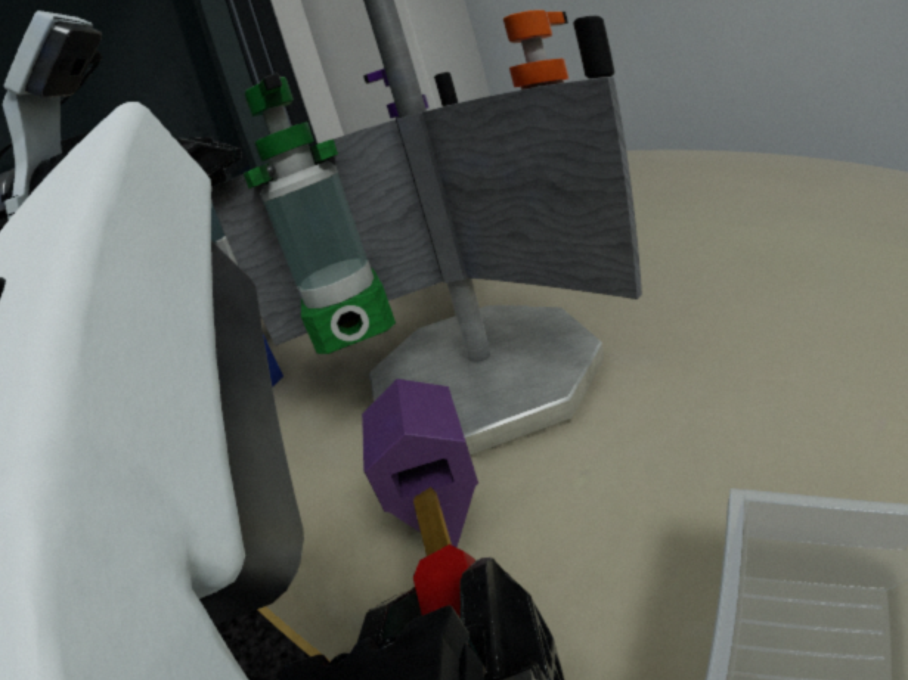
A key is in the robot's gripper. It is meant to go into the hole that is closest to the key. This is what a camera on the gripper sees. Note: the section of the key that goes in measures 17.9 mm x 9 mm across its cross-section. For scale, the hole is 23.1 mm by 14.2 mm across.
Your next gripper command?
Swing the key's rear end 3° to the left and 7° toward the viewer, pivoting on its leading end. Twist it 19° clockwise, as seen from its rear end. Move the key 6.7 mm away from the viewer. Then push it straight in.
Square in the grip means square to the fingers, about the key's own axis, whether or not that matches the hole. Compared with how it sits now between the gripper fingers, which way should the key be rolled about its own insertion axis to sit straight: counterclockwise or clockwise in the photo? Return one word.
clockwise
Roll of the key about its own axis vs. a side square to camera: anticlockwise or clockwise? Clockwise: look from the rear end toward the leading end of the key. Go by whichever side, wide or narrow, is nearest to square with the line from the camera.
Anticlockwise
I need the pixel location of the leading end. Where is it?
(423, 492)
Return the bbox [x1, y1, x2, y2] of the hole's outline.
[390, 457, 454, 498]
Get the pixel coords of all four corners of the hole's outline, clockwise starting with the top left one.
(390, 474), (446, 457), (454, 482), (401, 498)
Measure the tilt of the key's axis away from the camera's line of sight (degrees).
51
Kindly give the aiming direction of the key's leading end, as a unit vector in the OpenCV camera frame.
[-0.24, -0.64, 0.73]
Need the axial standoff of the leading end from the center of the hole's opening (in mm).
15.1
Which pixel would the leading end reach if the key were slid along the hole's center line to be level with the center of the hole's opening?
(418, 466)
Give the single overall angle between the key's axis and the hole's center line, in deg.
8
